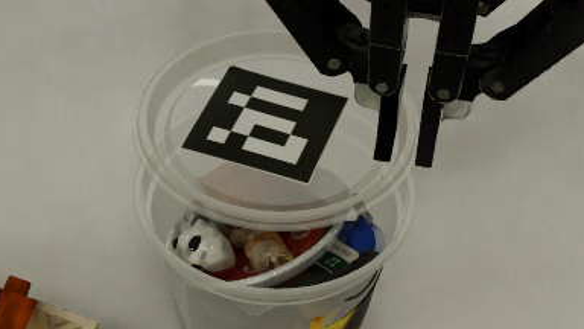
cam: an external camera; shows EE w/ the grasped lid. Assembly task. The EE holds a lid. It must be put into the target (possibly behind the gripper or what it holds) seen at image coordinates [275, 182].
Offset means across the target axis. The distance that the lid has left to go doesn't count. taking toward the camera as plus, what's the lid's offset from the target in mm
-23.6 mm
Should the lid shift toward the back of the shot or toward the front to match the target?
Toward the front
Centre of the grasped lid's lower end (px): (277, 131)
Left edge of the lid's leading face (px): (154, 126)
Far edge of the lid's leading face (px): (280, 53)
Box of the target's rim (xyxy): [142, 96, 407, 287]
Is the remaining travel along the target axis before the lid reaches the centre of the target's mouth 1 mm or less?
No
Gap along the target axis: 0.0071 m
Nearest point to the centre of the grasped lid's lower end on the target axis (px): (276, 170)
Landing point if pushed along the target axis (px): (276, 143)
